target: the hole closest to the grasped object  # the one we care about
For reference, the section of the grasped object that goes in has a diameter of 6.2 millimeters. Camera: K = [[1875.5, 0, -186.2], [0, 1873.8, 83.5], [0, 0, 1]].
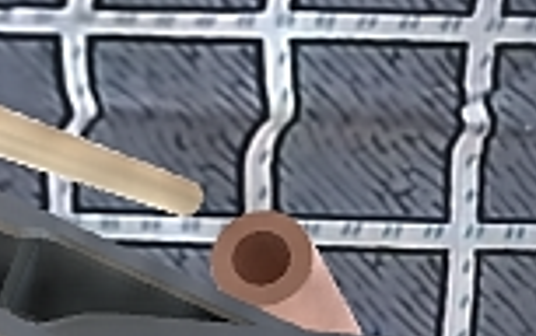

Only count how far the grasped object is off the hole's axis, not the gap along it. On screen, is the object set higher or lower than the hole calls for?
higher
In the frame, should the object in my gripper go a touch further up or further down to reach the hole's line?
down
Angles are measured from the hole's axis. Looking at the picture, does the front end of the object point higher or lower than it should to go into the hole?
higher
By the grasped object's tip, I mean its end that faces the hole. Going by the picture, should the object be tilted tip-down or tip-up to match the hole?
tip-down
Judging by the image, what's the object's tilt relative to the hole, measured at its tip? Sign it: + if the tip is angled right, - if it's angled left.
14°
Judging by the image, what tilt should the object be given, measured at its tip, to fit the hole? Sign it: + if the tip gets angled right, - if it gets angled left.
-14°
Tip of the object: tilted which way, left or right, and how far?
14° to the right
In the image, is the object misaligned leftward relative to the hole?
Yes
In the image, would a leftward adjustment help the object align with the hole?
No
